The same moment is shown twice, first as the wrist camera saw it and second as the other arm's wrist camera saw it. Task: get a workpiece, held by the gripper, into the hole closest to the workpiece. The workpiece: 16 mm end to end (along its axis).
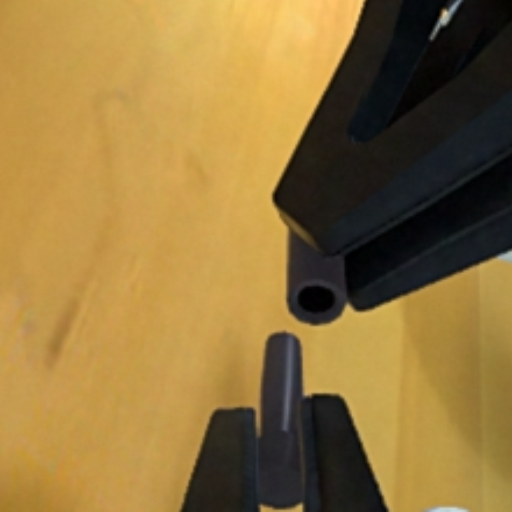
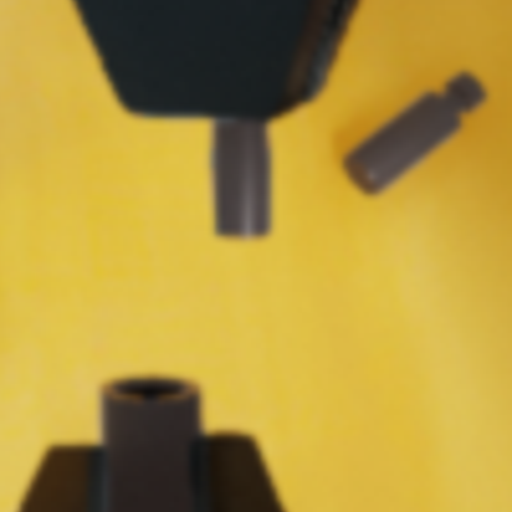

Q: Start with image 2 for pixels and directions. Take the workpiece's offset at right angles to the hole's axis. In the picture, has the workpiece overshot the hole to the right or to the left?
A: It has overshot to the right.
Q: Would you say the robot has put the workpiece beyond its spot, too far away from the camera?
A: Yes
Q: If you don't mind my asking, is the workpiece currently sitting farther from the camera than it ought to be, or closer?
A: farther
